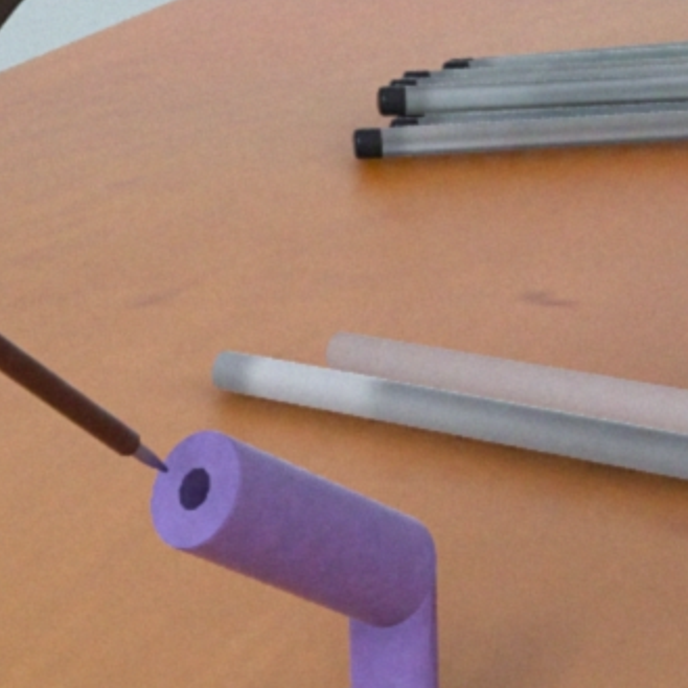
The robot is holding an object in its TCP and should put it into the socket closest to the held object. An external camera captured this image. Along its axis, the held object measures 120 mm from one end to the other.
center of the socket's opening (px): (194, 488)
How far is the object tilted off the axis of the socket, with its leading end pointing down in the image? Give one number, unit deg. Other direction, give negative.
7
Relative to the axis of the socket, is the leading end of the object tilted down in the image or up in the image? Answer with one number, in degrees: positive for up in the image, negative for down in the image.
-7
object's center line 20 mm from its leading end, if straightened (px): (62, 427)
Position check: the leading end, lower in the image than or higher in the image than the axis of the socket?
higher
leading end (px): (167, 471)
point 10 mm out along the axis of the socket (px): (143, 467)
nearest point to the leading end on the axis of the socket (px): (174, 480)
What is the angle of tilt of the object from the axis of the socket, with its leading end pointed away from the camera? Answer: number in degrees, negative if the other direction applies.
16
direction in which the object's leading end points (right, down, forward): [0.45, 0.40, 0.80]
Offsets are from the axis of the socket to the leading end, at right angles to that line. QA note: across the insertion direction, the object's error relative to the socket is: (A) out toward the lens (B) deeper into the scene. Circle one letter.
B
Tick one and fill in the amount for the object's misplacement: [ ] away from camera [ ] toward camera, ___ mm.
Away from camera, 2.0 mm
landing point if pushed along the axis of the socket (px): (187, 480)
